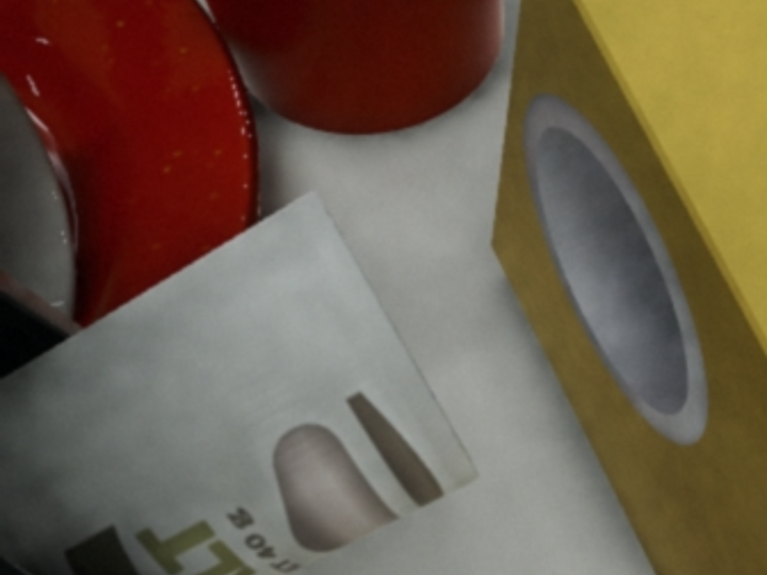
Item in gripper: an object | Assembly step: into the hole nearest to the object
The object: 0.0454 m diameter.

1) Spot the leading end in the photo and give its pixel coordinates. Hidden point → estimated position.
(400, 335)
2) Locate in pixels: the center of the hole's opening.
(605, 275)
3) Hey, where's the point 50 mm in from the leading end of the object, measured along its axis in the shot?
(55, 525)
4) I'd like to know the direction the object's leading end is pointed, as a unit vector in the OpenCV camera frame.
[0.85, -0.49, 0.18]
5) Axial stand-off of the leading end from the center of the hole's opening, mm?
31 mm
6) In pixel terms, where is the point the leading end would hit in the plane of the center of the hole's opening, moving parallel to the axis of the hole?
(598, 248)
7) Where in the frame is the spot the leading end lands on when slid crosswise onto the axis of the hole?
(411, 362)
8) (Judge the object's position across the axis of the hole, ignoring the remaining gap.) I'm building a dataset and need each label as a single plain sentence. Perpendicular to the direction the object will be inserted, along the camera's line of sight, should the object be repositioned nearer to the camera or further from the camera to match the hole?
It should be repositioned further from the camera.
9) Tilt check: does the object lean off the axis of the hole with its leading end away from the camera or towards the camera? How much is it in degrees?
towards, 3 degrees
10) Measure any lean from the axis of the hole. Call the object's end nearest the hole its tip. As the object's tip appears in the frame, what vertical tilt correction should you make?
Tip tilted down
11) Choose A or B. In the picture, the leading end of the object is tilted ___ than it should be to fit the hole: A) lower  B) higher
B
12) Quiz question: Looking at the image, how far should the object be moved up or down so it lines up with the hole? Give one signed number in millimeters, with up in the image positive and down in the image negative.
-4 mm
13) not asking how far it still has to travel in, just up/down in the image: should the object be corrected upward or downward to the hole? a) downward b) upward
a
